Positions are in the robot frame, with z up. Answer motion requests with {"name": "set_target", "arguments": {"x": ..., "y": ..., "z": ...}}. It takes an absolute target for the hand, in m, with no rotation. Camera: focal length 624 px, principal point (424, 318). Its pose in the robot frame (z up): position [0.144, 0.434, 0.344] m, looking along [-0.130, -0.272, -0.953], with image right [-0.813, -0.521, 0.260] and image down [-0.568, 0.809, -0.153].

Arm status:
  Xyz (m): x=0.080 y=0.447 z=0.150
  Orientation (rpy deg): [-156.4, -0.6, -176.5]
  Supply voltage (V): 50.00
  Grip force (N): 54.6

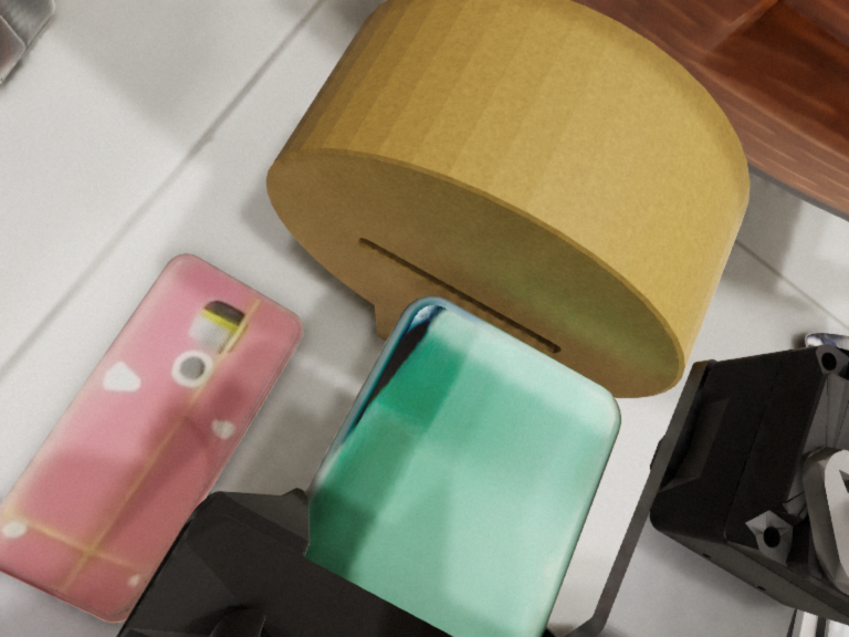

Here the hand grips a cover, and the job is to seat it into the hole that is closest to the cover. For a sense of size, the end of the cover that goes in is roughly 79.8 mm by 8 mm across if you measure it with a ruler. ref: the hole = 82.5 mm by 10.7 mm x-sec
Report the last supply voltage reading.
50.00 V
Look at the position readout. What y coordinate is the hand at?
0.447 m
